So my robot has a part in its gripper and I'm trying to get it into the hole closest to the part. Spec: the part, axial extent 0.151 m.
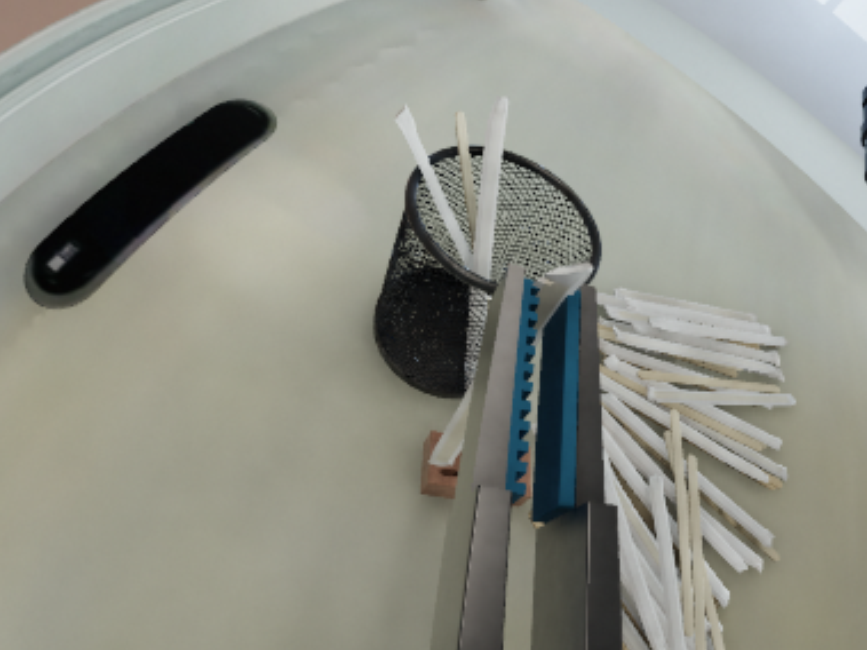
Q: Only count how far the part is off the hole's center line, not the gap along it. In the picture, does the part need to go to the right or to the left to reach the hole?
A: It needs to go to the right.
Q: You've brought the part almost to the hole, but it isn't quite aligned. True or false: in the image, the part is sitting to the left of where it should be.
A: True
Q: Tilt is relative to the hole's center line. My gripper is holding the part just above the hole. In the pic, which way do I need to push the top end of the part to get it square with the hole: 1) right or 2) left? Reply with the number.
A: 1
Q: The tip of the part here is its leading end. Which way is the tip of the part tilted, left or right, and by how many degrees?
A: Right, 4.2 degrees
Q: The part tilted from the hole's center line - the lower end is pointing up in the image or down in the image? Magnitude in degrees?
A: 6.0 degrees up
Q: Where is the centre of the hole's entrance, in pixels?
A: [449, 472]
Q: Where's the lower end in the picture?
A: [439, 463]
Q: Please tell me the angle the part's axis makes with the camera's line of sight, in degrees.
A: 18.2
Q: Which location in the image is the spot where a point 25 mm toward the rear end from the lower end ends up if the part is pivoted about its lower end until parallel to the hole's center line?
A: [455, 441]
